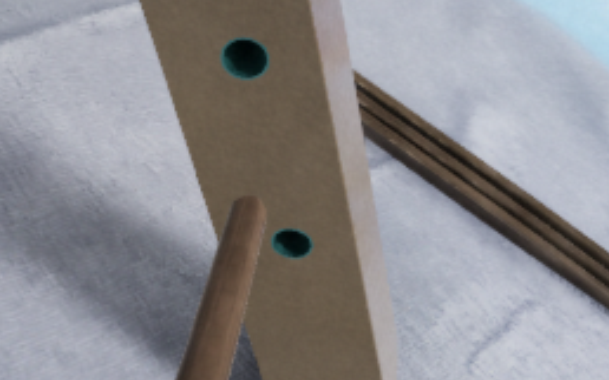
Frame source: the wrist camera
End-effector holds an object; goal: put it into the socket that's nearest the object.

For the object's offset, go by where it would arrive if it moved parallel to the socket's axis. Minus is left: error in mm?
5.8 mm
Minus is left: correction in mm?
-5.8 mm
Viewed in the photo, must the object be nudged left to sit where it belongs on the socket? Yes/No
Yes
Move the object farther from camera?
Yes
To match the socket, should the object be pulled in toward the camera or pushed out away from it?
Pushed out
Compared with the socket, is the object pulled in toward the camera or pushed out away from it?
Pulled in
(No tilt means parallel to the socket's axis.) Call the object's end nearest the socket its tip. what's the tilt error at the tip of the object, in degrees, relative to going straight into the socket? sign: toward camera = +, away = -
-3°
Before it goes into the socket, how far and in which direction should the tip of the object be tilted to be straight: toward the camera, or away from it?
3° toward the camera
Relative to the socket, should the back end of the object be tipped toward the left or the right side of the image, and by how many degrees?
Toward the right side, 2 degrees
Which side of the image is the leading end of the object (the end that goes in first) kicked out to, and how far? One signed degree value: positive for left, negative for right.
-2°
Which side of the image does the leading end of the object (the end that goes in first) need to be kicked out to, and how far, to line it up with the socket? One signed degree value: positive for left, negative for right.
2°
